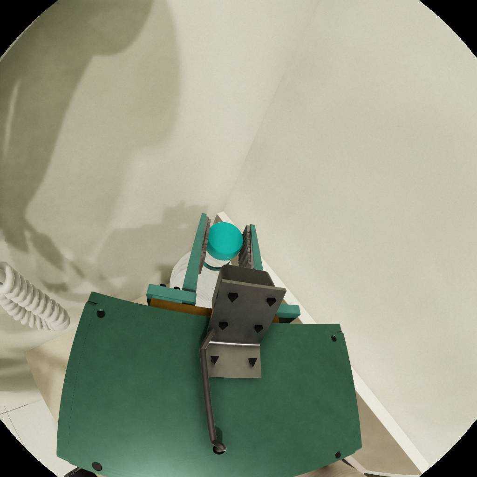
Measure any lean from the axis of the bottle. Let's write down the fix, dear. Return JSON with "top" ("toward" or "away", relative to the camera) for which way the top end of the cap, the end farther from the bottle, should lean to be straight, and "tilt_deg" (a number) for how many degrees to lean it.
{"top": "away", "tilt_deg": 8.0}
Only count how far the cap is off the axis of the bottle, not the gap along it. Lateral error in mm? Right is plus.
2 mm
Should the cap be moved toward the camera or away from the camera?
toward the camera
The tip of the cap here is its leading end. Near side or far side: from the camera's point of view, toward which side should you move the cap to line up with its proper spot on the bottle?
Near side
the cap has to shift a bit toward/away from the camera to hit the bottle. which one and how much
toward, 3 mm
